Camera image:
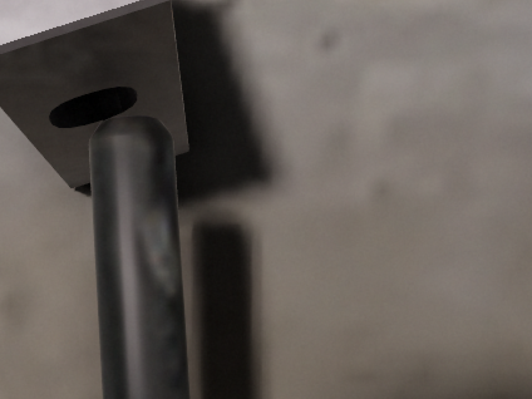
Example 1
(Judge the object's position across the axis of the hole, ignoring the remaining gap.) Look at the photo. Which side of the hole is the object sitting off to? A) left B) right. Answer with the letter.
B
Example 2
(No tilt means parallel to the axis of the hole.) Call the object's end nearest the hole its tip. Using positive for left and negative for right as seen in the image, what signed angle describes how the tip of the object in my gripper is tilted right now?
-14°
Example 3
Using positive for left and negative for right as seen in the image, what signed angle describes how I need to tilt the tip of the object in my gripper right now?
14°
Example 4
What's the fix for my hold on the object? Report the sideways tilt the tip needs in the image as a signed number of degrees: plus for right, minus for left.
-14°
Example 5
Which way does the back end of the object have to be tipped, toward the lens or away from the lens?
Toward the lens
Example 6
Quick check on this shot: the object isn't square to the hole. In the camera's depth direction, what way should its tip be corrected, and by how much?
Away from the camera, 5°
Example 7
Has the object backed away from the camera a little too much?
No
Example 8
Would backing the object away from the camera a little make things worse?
No
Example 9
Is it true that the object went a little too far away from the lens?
No
